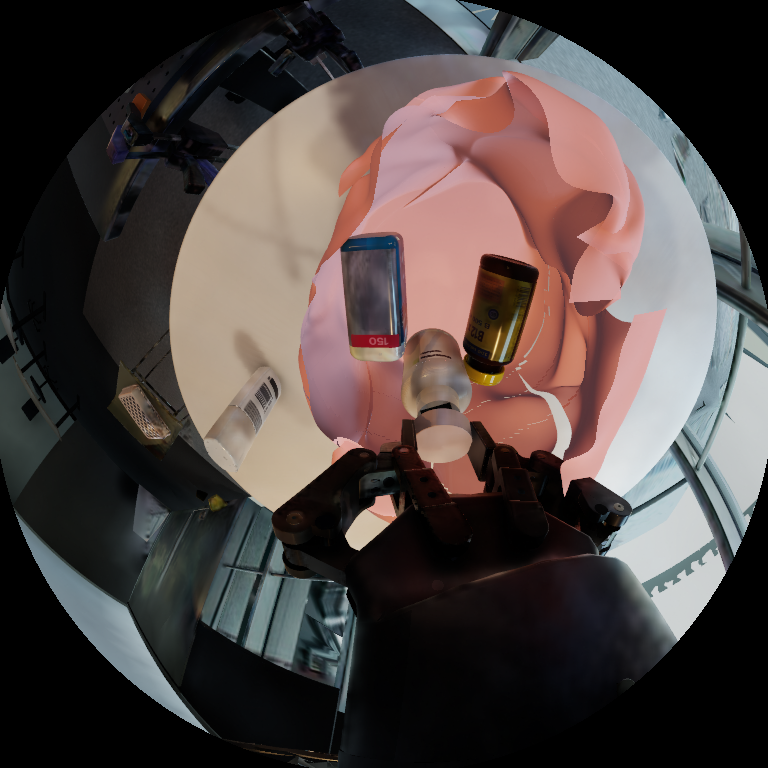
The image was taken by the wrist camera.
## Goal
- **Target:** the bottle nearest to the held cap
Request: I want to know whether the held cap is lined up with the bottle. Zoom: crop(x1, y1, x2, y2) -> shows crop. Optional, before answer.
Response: crop(380, 380, 480, 480)
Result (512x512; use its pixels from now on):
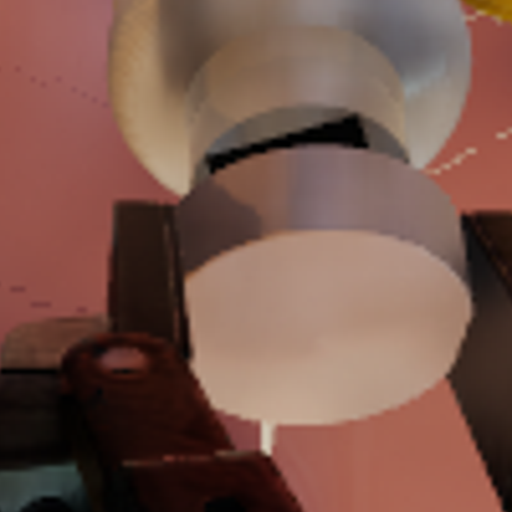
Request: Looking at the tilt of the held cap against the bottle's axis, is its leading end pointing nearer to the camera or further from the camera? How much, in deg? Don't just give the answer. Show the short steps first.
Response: Leading end at x=309, y=255
10 mm back along its center line: x=314, y=317
If it were straight, that would be at x=315, y=313
The difference has a component of 4.1 px further from the camera
At about 5.59 px/mm, that's 4.1 / 5.59 = 0.7 mm
Its tail end leans asin(0.7 / 10) = 4° that way, so its leading end points nearer to the camera
So: Nearer, 4 degrees
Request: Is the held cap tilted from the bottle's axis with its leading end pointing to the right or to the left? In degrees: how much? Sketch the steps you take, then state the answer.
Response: Leading end at x=309, y=255
10 mm back along its center line: x=314, y=317
If it were straight, that would be at x=315, y=313
The difference has a component of 1.1 px to the left
At about 8.27 px/mm, that's 1.1 / 8.27 = 0.1 mm
Its tail end leans asin(0.1 / 10) = 1° that way, so its leading end points to the right
So: Right, 1 degree
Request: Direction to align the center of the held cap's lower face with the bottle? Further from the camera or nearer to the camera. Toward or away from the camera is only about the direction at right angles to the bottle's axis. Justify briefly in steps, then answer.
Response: Leading end at x=309, y=255, bottle at x=302, y=192
Gap along the axis ≈ 13.9 mm
Pushed straight on, it lands at x=302, y=182
Its miss has a component of 10.7 px nearer to the camera
Scale that way ≈ 5.55 px/mm
Offset = 10.7 / 5.55 = 1.9 mm
So: Further
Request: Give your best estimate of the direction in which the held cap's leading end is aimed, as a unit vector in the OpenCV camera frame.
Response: [0.09, -0.63, 0.77]
